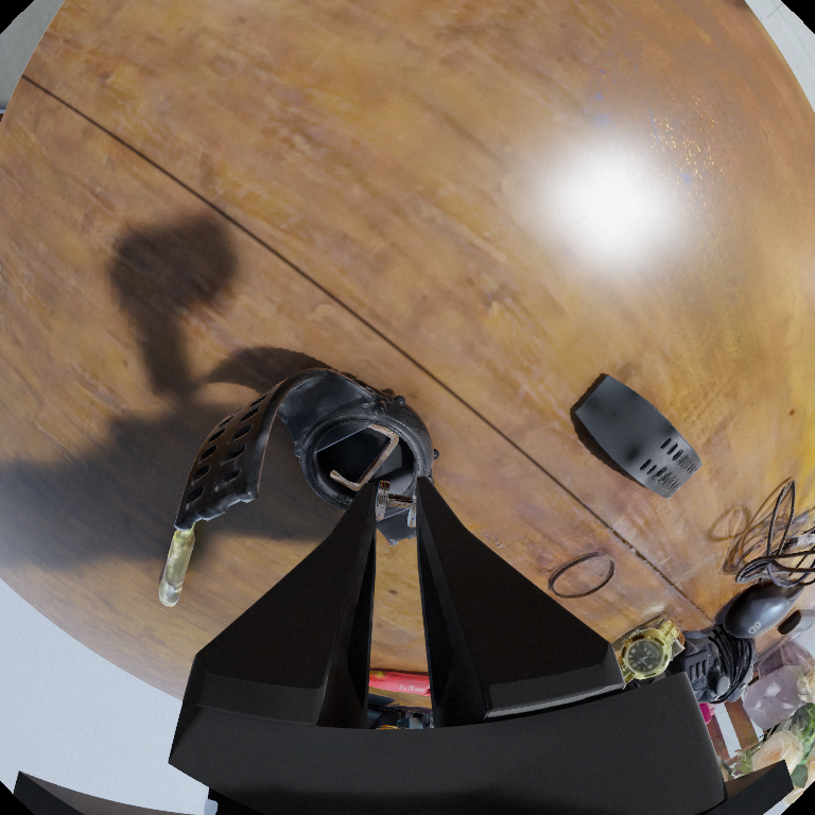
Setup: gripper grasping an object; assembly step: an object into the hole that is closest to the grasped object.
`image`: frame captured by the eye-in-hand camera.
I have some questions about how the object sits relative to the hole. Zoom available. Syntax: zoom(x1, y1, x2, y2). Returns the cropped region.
zoom(230, 320, 520, 610)
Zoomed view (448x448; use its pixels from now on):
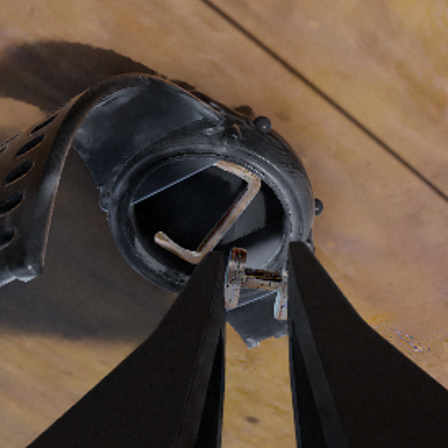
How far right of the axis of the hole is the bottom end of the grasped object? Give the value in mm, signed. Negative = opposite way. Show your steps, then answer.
Leading end at (260, 279), hole at (206, 227)
Gap along the axis ≈ 17.1 mm
Pushed straight in, it lands at (262, 228)
Its miss has a component of 56.0 px right
Scale that way ≈ 4.51 px/mm
Offset = 56.0 / 4.51 = 12.4 mm
Answer: 12.4
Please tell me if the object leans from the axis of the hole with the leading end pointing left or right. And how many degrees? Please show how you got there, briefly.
Leading end at (260, 279)
10 mm back along its center line: (260, 310)
If it were straight, that would be at (259, 315)
The difference has a component of 0.9 px right
At about 5.43 px/mm, that's 0.9 / 5.43 = 0.2 mm
Its back end leans asin(0.2 / 10) = 1° that way, so its leading end points left
Answer: 1° left
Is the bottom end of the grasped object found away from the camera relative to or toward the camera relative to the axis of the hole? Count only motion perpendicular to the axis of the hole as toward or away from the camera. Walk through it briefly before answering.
Leading end at (260, 279), hole at (206, 227)
Gap along the axis ≈ 17.1 mm
Pushed straight in, it lands at (262, 228)
Its miss has a component of 5.6 px toward the camera
Scale that way ≈ 3.58 px/mm
Offset = 5.6 / 3.58 = 1.6 mm
Answer: toward
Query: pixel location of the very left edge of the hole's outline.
(126, 218)
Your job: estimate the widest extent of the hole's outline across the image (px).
161
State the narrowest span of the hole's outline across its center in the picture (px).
127
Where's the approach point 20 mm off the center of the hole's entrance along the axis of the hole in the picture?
(195, 288)
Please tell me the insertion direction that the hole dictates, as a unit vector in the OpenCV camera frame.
[0.01, -0.47, 0.88]
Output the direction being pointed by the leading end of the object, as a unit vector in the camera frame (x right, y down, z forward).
[-0.03, -0.35, 0.94]
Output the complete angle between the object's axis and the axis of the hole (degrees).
8
